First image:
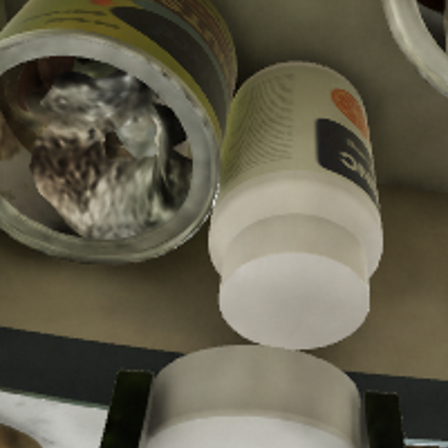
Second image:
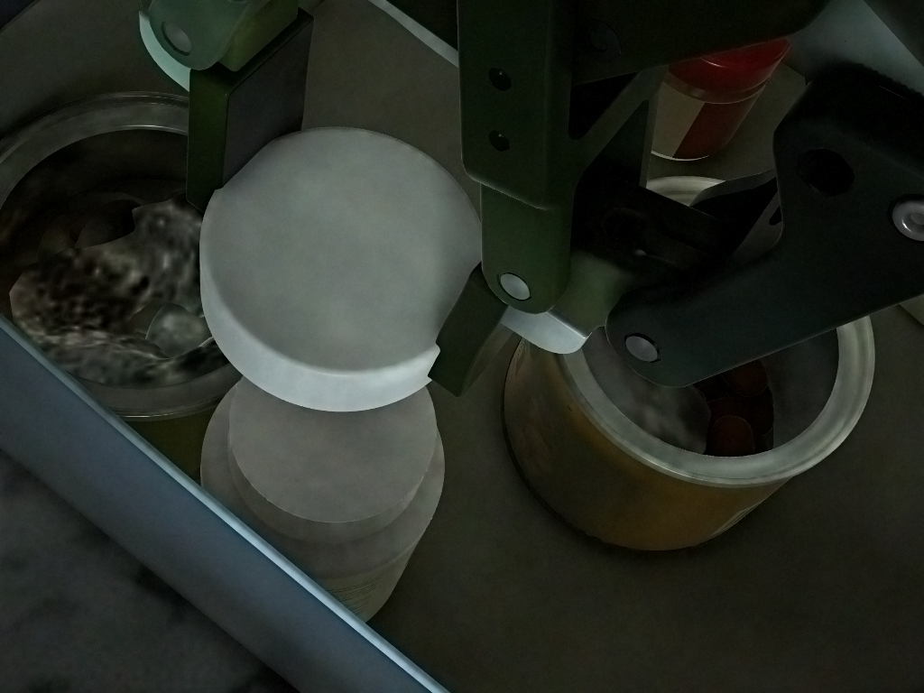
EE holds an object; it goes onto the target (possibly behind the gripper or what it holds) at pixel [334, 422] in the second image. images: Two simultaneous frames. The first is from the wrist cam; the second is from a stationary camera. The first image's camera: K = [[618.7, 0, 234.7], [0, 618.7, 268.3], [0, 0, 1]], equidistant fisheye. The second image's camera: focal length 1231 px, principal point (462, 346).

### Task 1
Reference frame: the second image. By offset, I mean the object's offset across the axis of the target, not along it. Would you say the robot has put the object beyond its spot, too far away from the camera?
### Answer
Yes
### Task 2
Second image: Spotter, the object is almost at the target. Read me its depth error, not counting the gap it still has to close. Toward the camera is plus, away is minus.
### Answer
-10.6 mm
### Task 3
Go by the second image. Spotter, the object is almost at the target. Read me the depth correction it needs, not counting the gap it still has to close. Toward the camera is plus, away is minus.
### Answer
+10.6 mm
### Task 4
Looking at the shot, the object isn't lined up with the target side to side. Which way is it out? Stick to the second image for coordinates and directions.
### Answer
Left
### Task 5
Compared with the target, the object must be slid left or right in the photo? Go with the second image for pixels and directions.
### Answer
Right
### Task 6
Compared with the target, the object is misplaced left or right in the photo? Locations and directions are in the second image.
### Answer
Left
